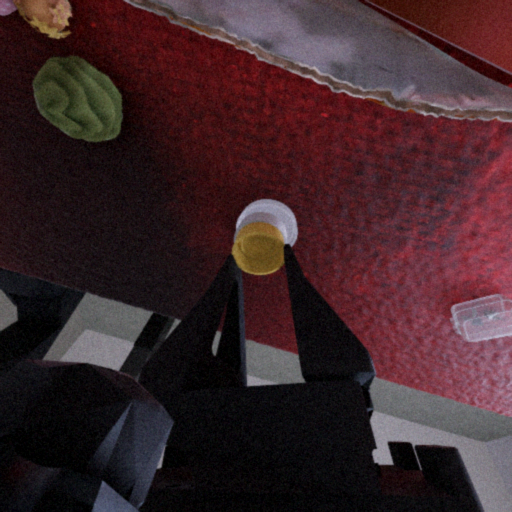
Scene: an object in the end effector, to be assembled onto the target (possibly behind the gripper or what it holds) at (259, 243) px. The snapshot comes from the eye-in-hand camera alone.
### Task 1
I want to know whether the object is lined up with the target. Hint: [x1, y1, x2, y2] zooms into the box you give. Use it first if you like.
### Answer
[200, 180, 310, 290]
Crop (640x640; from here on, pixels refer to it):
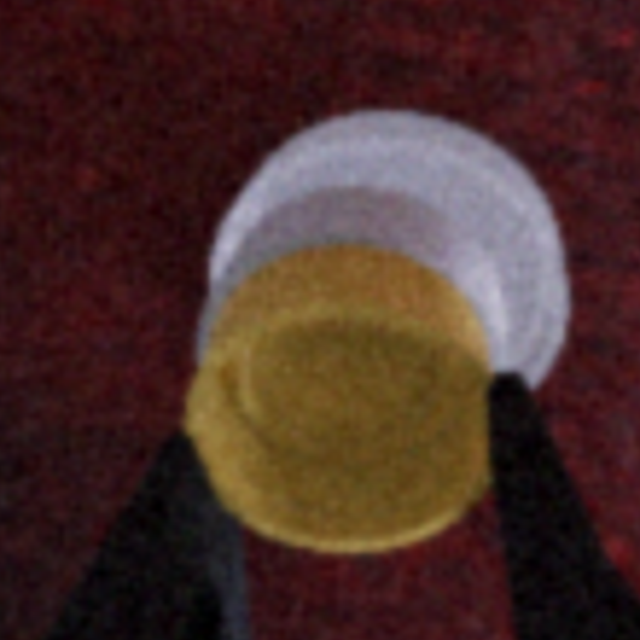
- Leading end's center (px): [348, 359]
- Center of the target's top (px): [347, 371]
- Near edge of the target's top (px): [379, 237]
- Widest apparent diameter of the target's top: 311 px
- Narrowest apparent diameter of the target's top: 252 px
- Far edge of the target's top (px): [319, 485]
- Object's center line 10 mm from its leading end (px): [345, 418]
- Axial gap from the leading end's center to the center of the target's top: 5 mm
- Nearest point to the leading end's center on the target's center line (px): [341, 396]
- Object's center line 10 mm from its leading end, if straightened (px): [335, 416]
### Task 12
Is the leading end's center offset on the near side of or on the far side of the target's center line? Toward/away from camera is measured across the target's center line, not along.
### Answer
Near side
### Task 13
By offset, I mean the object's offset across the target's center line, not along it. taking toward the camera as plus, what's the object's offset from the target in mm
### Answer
+5 mm
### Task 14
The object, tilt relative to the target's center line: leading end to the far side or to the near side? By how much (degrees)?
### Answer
0°
